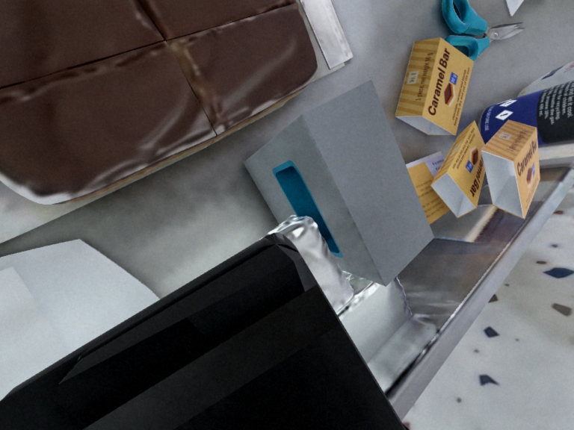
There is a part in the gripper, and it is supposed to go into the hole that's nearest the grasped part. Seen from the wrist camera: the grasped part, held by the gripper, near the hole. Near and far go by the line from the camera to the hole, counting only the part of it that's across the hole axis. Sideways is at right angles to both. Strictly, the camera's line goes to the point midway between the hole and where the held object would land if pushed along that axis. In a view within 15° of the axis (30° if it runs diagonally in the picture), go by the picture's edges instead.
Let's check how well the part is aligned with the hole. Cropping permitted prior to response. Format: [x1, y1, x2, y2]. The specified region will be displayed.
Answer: [230, 110, 470, 350]
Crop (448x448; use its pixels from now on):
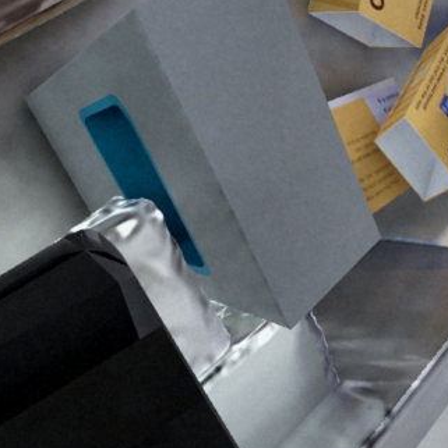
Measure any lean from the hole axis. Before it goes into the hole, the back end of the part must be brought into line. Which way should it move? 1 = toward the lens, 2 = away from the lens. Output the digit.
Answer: 1
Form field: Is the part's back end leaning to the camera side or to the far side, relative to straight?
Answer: The back end leans 2° to the far side.
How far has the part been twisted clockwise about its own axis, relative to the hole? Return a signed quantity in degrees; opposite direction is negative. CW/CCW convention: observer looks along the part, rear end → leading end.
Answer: 1
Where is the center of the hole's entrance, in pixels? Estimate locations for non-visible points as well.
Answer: (142, 190)
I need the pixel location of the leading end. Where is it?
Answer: (178, 265)
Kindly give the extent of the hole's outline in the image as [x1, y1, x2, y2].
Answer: [81, 102, 208, 270]
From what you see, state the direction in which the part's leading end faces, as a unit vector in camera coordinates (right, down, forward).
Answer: [0.78, -0.55, 0.31]
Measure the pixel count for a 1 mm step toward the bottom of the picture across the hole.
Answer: 3.0
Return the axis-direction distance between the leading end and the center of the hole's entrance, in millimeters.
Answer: 5.0 mm
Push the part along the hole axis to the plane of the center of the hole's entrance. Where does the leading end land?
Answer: (189, 256)
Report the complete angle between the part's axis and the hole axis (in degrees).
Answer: 2 deg
